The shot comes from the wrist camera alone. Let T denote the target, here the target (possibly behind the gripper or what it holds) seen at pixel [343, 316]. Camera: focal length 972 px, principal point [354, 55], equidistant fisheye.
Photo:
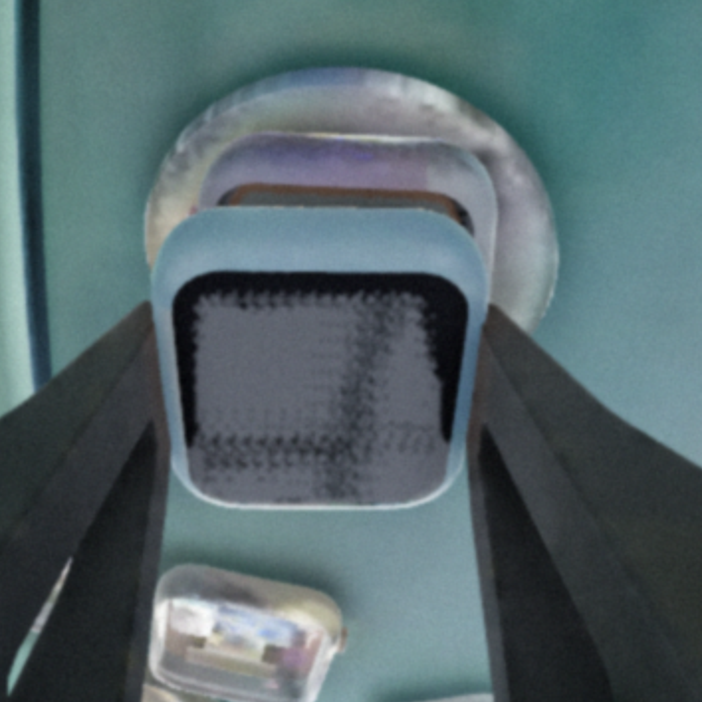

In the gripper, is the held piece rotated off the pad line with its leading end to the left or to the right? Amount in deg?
1° left

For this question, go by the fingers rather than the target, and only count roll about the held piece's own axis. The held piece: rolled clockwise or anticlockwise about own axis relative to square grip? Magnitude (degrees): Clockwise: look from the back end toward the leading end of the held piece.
1° clockwise

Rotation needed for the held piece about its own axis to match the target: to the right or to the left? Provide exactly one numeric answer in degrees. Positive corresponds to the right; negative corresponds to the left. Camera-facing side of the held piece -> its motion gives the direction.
-3

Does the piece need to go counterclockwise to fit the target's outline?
Yes

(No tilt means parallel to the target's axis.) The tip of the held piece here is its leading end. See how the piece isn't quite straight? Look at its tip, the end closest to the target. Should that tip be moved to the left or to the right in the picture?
Right

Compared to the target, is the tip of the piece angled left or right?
Left.
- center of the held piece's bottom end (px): [318, 350]
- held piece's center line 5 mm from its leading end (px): [318, 379]
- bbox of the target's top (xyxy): [206, 179, 482, 427]
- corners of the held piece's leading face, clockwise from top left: [153, 199], [487, 203], [451, 464], [180, 463]
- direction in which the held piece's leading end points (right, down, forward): [-0.04, -0.42, 0.91]
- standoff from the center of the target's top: 7.0 mm
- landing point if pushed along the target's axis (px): [325, 313]
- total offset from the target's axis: 2.3 mm
